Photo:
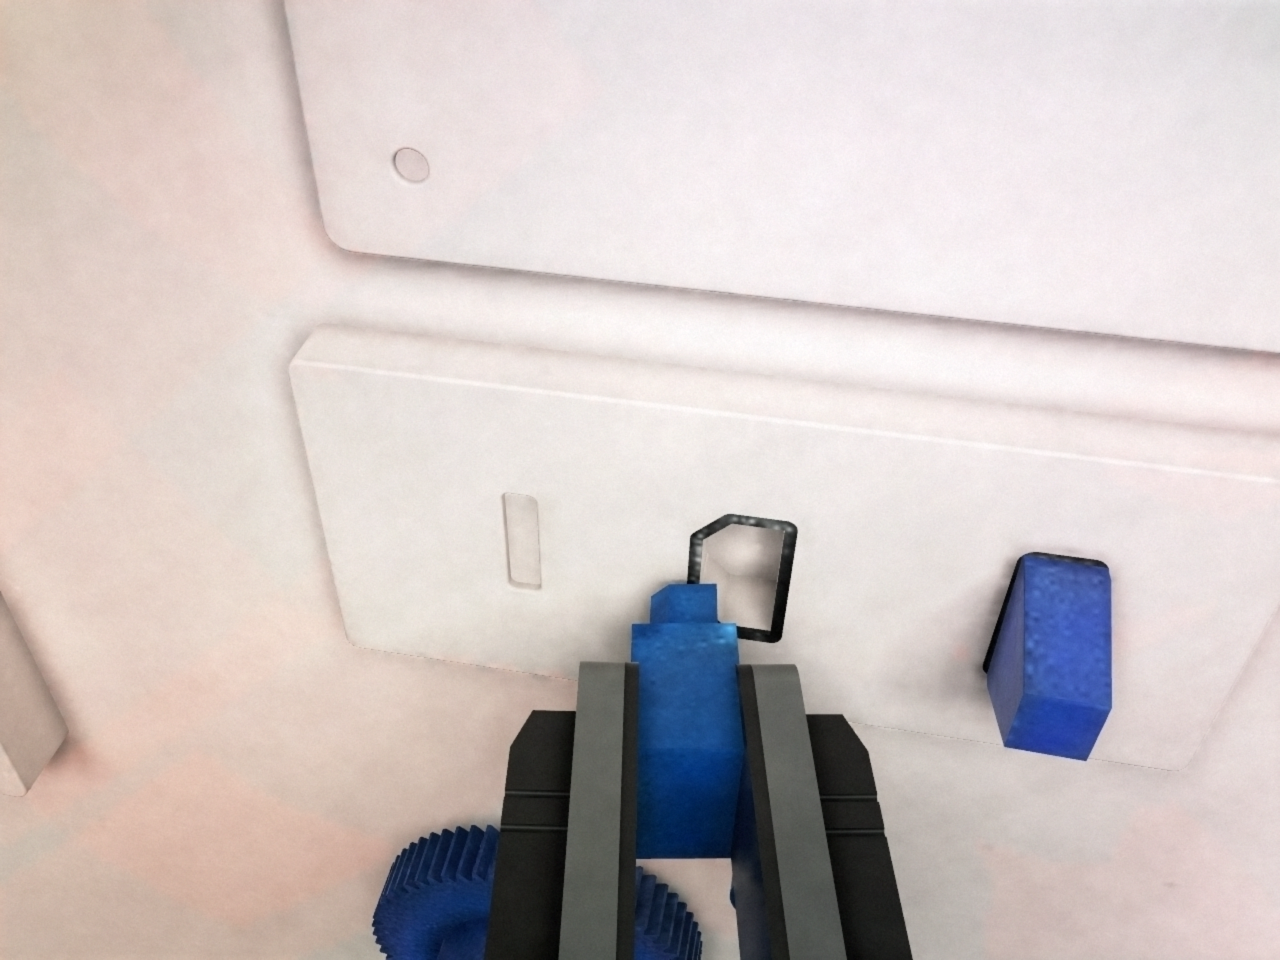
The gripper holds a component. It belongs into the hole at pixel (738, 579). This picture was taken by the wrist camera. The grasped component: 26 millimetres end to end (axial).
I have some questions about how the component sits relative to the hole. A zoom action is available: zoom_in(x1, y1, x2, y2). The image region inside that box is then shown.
zoom_in(500, 430, 1000, 930)
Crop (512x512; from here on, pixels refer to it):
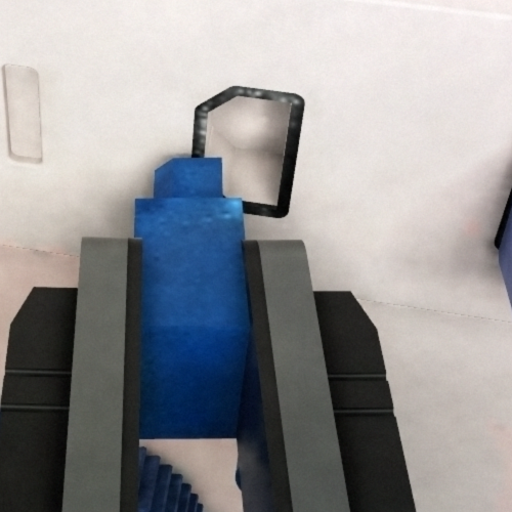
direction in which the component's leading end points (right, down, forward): [0.00, -0.65, 0.76]
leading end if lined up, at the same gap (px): (241, 168)
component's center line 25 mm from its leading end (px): (191, 375)
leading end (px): (185, 204)
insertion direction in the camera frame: [0.17, -0.64, 0.75]
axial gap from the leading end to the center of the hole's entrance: 3 mm
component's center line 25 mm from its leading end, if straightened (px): (151, 372)

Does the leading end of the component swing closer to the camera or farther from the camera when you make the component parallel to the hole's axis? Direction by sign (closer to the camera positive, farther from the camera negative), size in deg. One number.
1
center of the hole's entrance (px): (243, 153)

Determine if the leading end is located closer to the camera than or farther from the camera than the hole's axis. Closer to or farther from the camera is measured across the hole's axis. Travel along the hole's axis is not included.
farther
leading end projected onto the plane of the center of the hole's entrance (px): (188, 189)

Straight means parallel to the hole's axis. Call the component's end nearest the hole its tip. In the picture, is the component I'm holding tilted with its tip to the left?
Yes

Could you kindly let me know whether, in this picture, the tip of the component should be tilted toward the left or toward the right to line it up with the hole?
The tip should be tilted toward the right.
